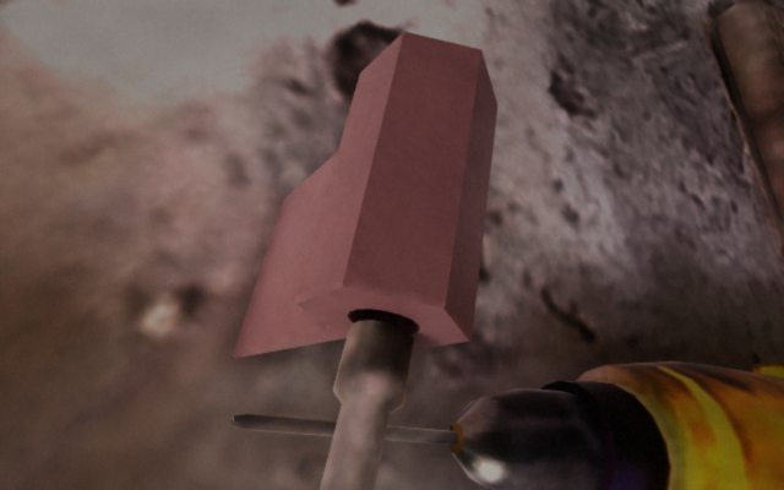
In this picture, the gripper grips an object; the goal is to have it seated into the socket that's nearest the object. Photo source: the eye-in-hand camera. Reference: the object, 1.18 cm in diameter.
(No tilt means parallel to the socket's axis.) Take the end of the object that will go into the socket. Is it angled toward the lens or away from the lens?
Away from the lens
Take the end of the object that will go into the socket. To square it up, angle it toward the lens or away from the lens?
Toward the lens
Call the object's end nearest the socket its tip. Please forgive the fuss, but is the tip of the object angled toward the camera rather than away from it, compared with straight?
No
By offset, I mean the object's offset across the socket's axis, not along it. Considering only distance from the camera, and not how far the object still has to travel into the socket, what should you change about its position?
Move it closer to the camera
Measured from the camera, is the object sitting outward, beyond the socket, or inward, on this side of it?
Outward
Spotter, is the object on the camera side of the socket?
No
